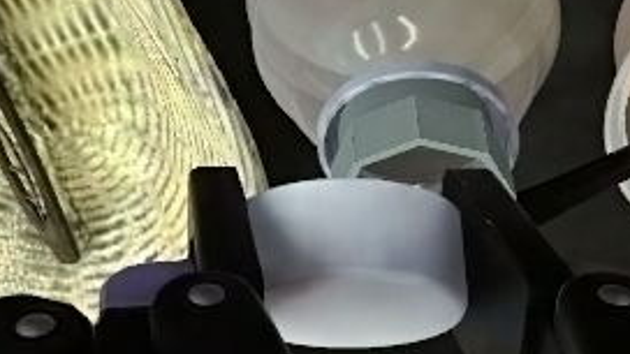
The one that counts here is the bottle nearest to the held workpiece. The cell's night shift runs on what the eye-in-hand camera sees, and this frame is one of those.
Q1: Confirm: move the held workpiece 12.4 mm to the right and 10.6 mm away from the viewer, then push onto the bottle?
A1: No. Tilt the held workpiece's rear end 3° to the right and 21° toward the viewer, pivoting on its leading end. Then make that move, and guide it straight on.

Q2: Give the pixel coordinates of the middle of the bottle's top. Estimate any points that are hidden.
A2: [424, 205]

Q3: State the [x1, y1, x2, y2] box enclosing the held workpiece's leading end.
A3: [228, 177, 462, 264]

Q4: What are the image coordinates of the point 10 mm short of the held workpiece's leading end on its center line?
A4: [345, 289]

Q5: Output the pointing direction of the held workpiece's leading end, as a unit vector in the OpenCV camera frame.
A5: [0.05, -0.87, 0.50]

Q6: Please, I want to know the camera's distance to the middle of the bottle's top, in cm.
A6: 18.5 cm

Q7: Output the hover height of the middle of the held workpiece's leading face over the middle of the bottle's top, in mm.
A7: 12.9 mm

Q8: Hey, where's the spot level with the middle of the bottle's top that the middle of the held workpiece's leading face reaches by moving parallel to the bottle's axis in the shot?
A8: [339, 163]
